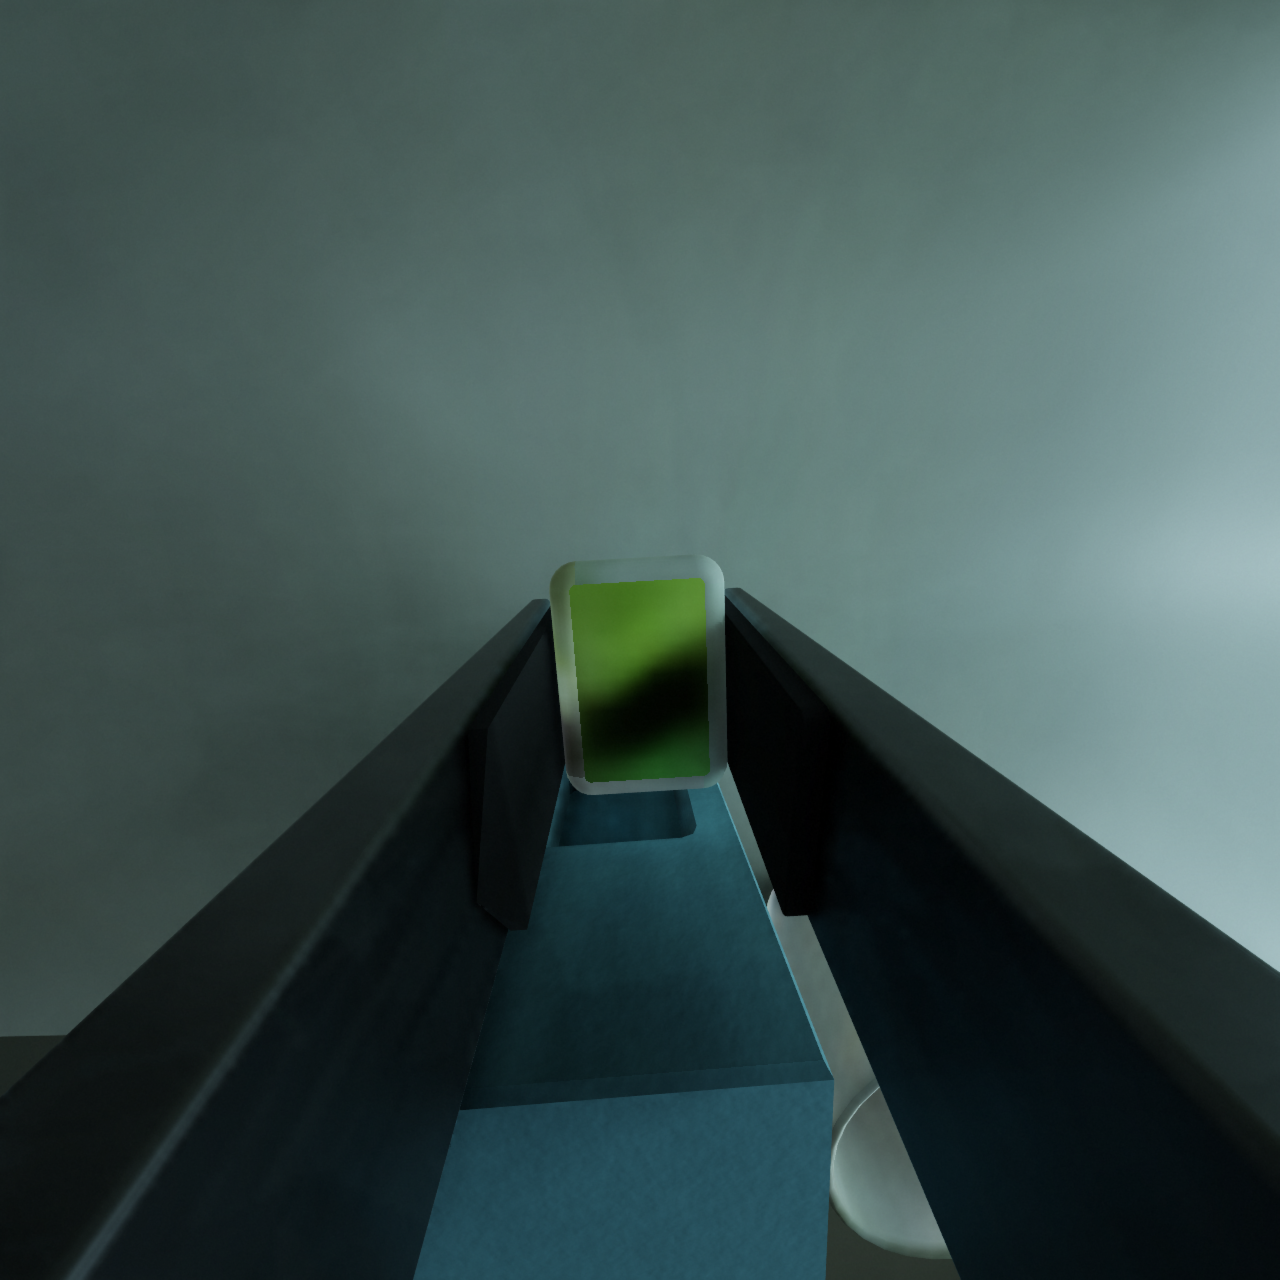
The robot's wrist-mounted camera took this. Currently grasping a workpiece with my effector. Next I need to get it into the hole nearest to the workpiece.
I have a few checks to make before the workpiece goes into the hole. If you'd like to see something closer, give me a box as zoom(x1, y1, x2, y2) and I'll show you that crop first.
zoom(310, 530, 920, 1140)
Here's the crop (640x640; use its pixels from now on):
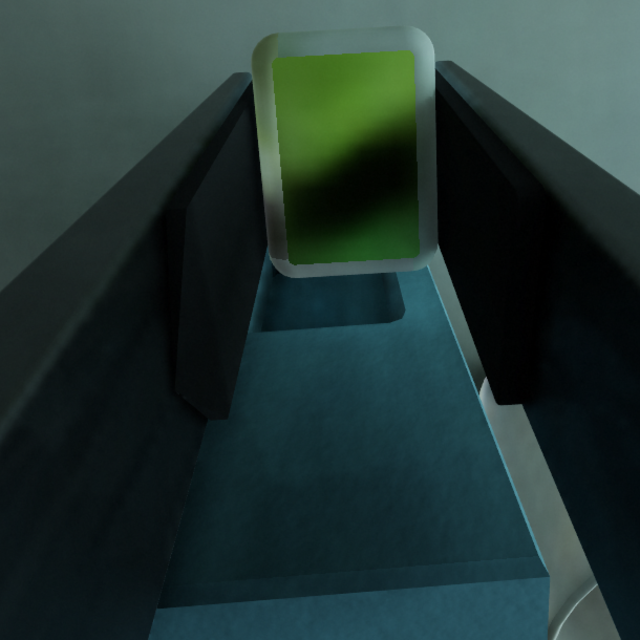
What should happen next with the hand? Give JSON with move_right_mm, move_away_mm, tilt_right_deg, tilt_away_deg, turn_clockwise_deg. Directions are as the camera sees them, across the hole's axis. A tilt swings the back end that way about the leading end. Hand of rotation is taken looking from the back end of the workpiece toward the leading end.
{"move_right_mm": -8.4, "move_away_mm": 5.2, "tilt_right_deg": 0, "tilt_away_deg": -1, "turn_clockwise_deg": 0}
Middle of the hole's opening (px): (318,244)
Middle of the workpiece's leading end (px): (350,214)
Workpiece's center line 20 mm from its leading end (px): (346,132)
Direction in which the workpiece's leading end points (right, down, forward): [0.06, 0.98, 0.18]
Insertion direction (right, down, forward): [0.06, 0.98, 0.21]
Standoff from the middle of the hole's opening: 9.8 mm
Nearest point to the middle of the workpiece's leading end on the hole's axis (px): (315,208)
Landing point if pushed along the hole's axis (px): (352,251)
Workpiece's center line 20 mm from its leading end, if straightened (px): (345,133)
